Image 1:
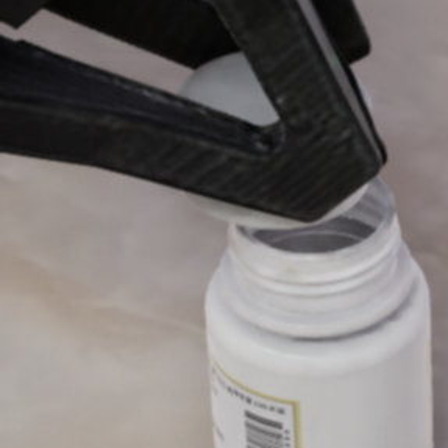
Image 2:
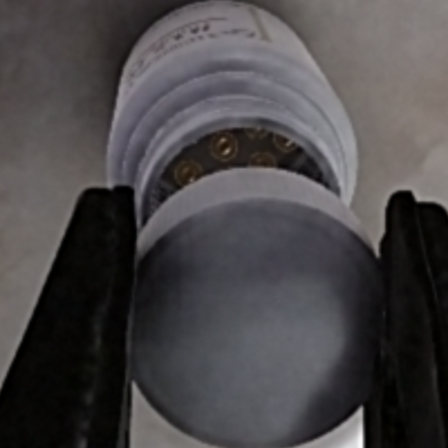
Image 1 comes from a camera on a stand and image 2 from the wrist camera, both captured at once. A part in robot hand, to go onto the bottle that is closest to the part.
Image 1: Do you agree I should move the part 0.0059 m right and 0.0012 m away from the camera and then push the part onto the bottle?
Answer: No. Tilt the part's tail end 4° left and 2° toward the camera, pivoting on its leading end. Then make that move, and push it straight on.
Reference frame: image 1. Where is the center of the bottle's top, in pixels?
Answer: (313, 206)
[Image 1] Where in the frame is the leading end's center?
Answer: (271, 173)
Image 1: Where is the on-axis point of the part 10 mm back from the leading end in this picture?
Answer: (273, 116)
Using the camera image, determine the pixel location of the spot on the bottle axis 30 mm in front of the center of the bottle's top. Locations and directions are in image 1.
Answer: (305, 41)
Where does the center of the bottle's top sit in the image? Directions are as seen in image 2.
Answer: (241, 217)
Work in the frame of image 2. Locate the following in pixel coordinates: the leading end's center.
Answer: (252, 289)
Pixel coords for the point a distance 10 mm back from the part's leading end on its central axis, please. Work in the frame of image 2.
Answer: (257, 322)
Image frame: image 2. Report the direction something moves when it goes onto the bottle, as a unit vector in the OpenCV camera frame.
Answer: [-0.05, -0.40, 0.91]
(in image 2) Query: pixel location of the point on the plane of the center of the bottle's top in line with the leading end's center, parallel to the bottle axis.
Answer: (247, 262)
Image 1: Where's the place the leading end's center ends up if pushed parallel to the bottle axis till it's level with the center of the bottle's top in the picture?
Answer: (273, 213)
